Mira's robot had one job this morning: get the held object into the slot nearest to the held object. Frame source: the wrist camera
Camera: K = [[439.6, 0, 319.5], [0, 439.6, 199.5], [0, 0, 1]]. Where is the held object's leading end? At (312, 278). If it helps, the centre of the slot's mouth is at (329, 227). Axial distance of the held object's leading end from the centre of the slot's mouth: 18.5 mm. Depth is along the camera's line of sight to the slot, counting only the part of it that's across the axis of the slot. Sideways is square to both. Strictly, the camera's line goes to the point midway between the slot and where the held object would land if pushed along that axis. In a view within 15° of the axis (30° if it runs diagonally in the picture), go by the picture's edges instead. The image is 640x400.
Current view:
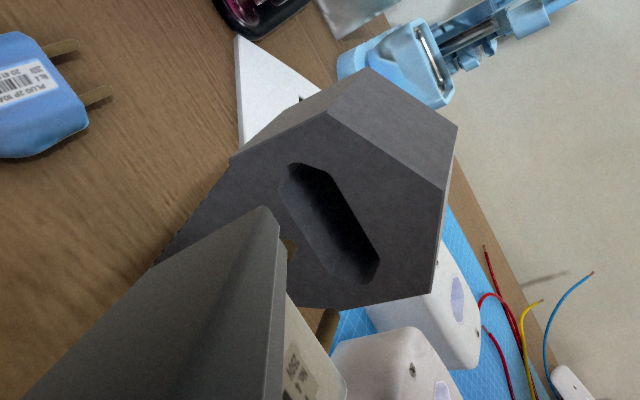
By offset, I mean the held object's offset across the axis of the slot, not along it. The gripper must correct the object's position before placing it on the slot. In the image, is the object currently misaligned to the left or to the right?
To the right
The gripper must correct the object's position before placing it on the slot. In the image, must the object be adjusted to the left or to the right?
To the left
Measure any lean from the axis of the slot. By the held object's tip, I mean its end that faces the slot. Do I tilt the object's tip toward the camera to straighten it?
Yes.
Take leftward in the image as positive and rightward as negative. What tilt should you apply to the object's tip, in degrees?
-2°
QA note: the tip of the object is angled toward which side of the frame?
Left
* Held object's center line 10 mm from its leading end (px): (299, 306)
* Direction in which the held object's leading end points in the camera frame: [0.25, -0.42, 0.87]
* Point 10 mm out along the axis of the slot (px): (316, 250)
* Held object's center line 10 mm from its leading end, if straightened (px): (295, 310)
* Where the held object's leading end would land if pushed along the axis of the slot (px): (336, 231)
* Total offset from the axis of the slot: 2.2 mm
